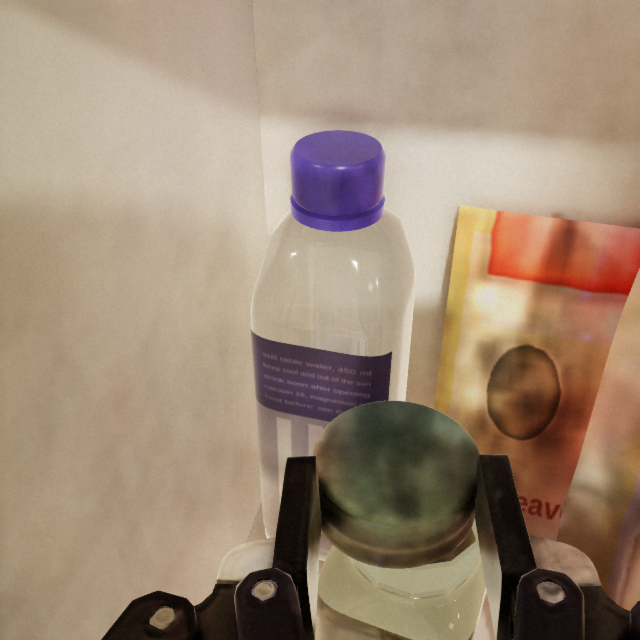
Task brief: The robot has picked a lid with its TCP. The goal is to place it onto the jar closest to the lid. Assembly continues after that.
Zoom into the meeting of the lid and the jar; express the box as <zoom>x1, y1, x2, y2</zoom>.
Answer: <zoom>270, 330, 580, 640</zoom>
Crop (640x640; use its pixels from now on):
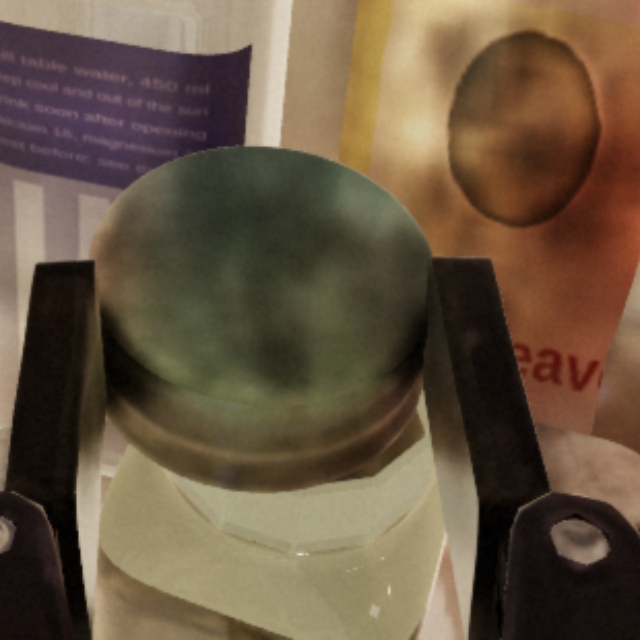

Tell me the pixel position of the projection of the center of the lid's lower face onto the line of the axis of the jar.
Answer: [303, 336]

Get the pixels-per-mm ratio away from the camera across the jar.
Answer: 6.0

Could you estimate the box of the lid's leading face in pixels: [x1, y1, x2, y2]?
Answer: [86, 223, 424, 493]

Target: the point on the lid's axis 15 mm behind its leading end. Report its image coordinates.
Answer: [258, 264]

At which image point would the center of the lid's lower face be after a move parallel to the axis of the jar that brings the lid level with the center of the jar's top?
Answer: [251, 377]

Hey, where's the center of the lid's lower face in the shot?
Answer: [253, 345]

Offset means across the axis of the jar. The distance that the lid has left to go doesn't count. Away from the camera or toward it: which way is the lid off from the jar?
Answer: toward

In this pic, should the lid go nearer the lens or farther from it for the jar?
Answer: Farther

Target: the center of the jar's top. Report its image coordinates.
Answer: [300, 368]

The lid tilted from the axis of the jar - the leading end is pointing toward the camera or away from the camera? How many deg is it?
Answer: Toward, 1.3°

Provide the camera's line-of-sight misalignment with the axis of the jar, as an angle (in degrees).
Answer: 38.9°
